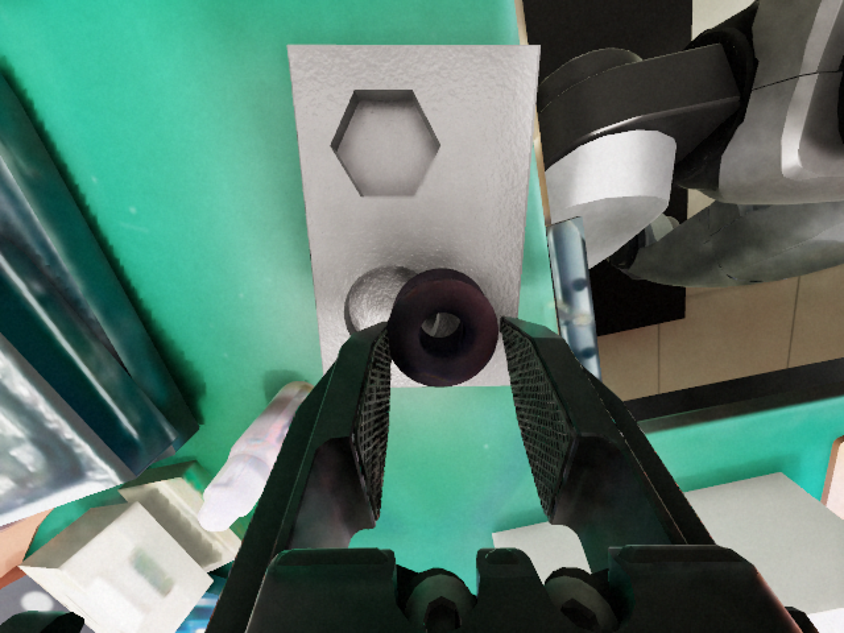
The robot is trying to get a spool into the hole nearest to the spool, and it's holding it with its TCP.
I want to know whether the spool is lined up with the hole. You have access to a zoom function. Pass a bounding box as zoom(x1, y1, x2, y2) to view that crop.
zoom(240, 40, 600, 400)
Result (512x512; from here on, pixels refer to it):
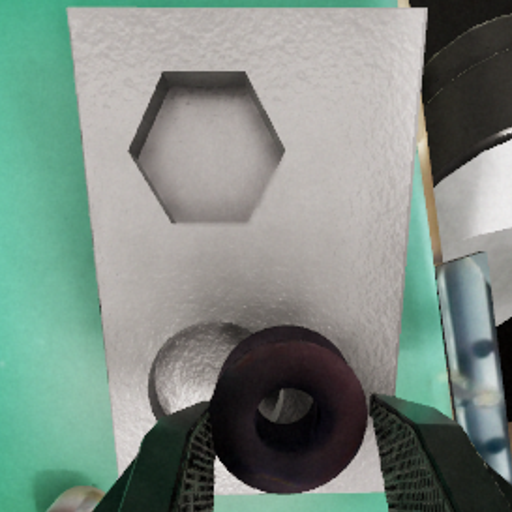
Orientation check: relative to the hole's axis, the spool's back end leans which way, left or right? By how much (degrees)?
Right, 0.2 degrees
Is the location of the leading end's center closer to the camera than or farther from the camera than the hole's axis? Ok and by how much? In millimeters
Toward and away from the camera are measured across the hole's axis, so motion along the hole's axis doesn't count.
Closer, 2.8 mm
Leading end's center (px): [284, 395]
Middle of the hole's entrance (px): [216, 391]
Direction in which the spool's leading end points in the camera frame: [-0.02, -0.32, 0.95]
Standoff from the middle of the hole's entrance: 12.4 mm
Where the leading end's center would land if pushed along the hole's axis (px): [281, 381]
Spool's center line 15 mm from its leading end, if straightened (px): [289, 417]
